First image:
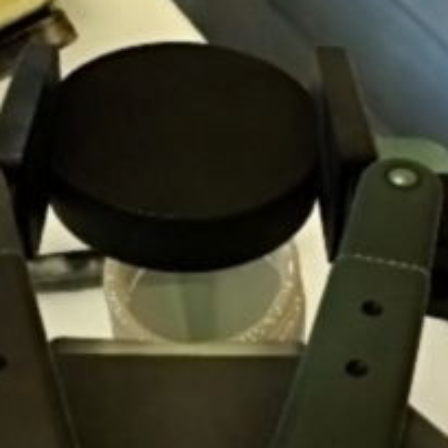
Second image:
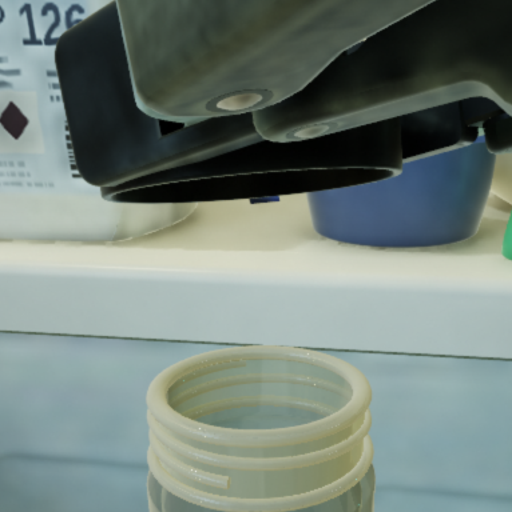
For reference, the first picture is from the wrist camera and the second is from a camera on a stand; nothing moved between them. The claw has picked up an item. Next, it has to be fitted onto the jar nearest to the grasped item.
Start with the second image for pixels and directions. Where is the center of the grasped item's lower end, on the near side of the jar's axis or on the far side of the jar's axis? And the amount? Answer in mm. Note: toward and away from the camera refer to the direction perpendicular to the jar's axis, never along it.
0 mm
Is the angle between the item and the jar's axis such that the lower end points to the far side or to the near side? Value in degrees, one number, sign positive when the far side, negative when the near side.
-13
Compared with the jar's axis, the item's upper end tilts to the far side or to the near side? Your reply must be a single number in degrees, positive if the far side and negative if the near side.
13
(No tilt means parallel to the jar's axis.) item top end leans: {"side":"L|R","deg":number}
{"side":"L","deg":4}
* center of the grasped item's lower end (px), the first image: (181, 172)
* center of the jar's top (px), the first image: (199, 267)
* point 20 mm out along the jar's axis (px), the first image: (190, 220)
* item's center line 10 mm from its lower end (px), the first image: (182, 131)
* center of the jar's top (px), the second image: (259, 382)
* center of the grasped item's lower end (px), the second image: (254, 188)
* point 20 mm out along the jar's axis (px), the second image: (256, 283)
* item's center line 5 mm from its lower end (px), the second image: (251, 158)
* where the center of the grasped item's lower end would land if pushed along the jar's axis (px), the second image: (260, 382)
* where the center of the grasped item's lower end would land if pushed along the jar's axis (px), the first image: (200, 267)
